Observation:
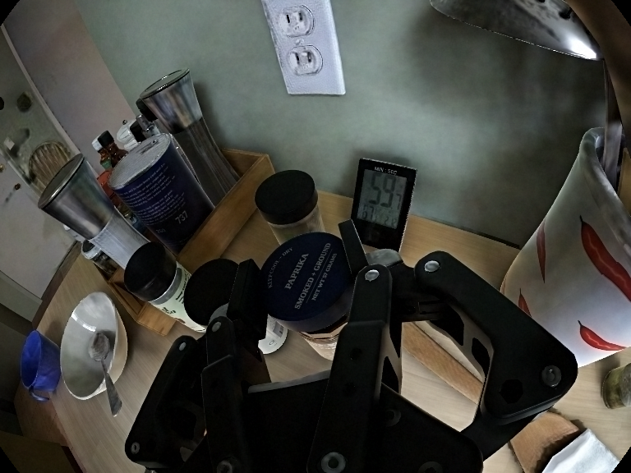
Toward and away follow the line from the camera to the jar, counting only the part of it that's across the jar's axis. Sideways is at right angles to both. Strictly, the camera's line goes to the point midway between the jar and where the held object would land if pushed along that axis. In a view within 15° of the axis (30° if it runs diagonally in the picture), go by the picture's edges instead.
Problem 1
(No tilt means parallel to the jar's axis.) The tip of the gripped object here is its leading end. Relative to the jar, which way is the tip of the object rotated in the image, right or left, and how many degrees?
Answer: Right, 7.2 degrees
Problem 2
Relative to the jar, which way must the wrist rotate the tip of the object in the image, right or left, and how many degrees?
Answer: Left, 7.2 degrees
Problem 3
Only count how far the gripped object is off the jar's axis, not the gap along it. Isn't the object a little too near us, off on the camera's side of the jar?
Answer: Yes
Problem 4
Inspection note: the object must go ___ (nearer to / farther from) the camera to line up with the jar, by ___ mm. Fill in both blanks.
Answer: Farther from, 2.1 mm
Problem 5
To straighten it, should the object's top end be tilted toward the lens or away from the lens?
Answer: Toward the lens, 10.7 degrees.
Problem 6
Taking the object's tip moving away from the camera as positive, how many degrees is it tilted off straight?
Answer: -10.7°
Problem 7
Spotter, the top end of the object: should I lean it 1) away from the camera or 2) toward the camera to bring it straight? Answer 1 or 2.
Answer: 2
